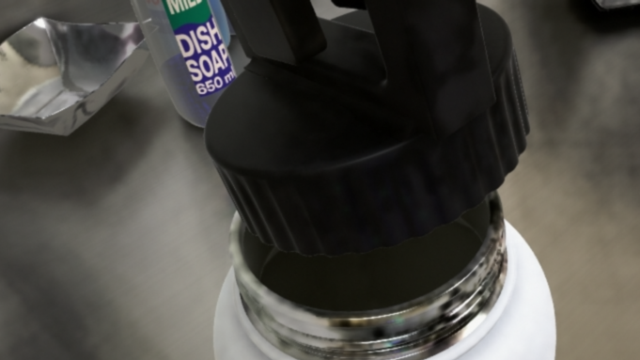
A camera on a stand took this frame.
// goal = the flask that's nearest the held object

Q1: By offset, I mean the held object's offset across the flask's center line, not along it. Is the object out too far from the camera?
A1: Yes
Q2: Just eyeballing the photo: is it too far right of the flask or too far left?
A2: It's too far right.
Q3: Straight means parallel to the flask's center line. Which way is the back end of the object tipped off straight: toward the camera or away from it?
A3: The back end is tipped away from the camera.
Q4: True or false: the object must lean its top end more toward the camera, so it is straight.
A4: True
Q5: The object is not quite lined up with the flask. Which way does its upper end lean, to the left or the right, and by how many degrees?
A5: To the left, 11°
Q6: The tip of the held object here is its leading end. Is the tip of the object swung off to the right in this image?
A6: Yes.
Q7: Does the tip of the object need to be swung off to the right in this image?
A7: No.
